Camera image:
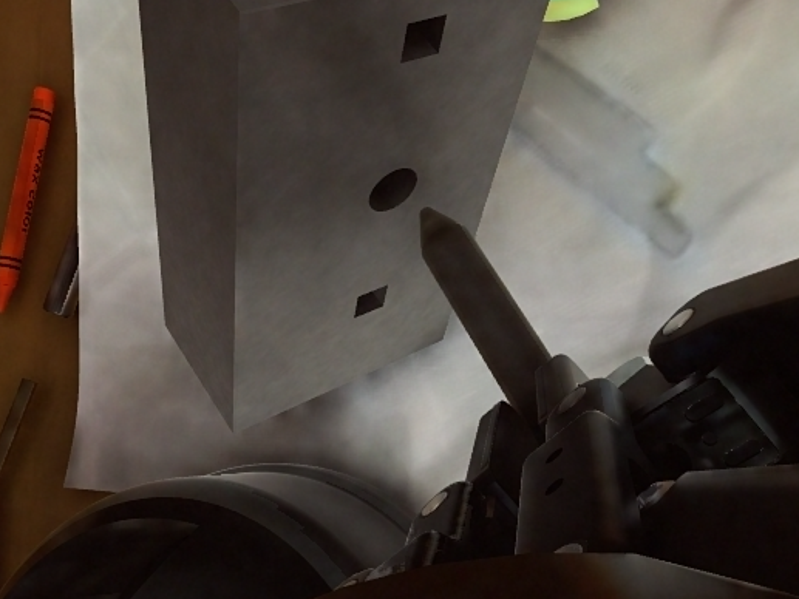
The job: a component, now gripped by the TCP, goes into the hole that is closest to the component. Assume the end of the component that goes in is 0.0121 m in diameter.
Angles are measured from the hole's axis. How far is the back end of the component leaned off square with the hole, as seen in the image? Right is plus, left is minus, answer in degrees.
-5°

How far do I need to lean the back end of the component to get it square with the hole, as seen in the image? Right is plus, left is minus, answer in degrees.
5°

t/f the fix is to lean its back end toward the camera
false

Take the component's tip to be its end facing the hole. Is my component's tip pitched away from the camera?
Yes.

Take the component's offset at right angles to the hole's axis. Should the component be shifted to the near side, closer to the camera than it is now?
Yes

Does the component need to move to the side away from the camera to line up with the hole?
No

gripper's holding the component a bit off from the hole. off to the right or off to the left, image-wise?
to the right
